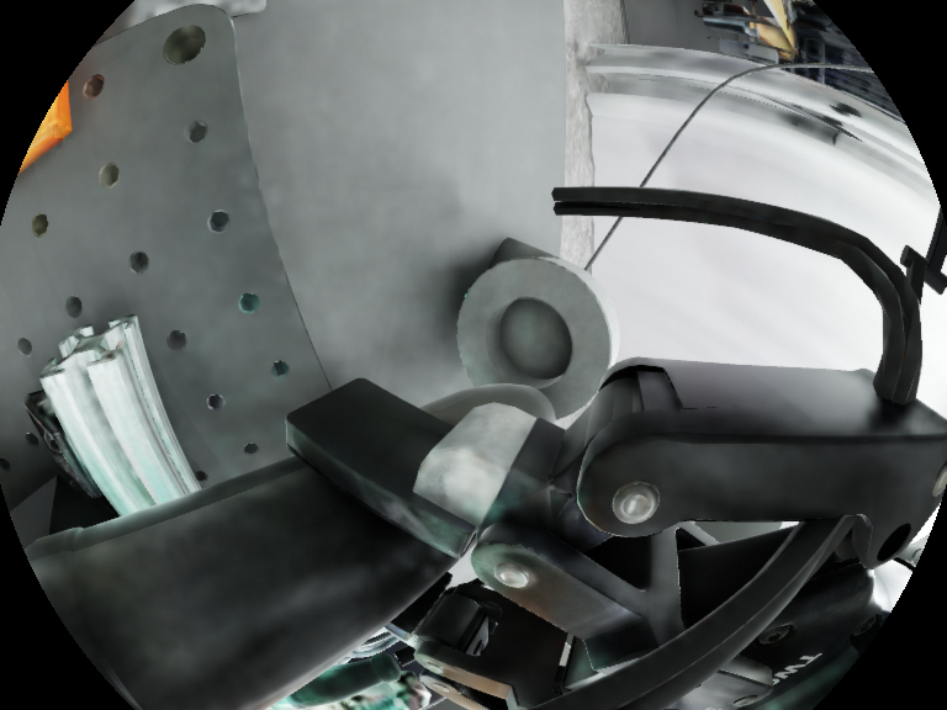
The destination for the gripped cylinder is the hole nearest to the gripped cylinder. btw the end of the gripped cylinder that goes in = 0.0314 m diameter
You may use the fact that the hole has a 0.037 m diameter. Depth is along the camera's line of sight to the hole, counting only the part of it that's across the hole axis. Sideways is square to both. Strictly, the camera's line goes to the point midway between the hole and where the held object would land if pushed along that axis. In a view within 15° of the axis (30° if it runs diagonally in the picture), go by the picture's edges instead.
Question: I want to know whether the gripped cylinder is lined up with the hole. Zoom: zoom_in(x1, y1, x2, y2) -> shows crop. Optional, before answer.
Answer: zoom_in(250, 160, 740, 650)
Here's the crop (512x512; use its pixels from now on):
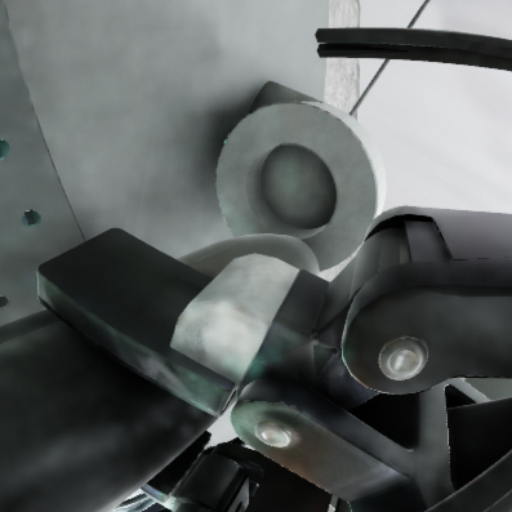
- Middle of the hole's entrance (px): (288, 192)
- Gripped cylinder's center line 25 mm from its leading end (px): (256, 290)
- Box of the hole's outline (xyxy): [246, 142, 336, 239]
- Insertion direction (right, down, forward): [0.53, -0.26, 0.80]
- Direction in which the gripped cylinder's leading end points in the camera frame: [0.55, -0.16, 0.82]
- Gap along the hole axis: 6.0 mm
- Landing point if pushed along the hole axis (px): (295, 260)
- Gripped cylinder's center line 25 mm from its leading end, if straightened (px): (257, 297)

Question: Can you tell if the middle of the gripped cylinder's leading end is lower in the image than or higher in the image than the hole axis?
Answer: Lower

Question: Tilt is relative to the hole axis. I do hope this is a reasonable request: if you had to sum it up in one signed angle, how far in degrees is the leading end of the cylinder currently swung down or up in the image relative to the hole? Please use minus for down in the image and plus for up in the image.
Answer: -5.0°

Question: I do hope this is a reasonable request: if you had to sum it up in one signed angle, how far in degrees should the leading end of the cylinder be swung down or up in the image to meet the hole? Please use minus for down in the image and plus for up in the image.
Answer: +5.0°

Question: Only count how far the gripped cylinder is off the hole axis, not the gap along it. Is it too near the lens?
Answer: No

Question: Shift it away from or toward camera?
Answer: Toward
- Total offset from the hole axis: 27.4 mm
